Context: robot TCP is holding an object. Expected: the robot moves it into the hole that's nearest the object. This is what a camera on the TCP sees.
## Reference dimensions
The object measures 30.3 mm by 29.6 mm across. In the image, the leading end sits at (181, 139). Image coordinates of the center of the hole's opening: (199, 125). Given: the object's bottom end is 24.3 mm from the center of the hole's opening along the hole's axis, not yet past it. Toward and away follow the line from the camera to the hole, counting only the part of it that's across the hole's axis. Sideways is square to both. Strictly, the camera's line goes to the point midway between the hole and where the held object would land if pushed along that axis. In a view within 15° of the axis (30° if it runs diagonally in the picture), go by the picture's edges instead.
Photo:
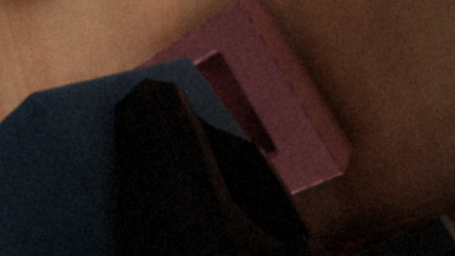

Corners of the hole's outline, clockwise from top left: (129, 100), (217, 47), (280, 154), (183, 198)
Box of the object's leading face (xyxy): [107, 54, 266, 218]
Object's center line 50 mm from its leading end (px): (63, 205)
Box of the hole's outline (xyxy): [129, 47, 280, 198]
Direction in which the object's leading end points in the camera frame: [0.51, -0.12, 0.85]
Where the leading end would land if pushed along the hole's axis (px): (213, 119)
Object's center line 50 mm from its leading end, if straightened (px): (66, 210)

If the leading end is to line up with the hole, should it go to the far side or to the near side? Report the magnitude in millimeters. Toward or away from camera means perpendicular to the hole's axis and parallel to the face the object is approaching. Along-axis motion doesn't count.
Far side, 4.7 mm

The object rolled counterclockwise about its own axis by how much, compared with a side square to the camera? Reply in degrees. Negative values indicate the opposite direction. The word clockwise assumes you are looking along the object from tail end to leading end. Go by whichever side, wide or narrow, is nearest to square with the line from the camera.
5

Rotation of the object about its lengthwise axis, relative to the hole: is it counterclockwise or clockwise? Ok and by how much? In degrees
Counterclockwise, 7°

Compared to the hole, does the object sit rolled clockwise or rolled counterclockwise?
Counterclockwise

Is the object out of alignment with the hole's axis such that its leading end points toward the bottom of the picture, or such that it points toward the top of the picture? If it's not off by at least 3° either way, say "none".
none
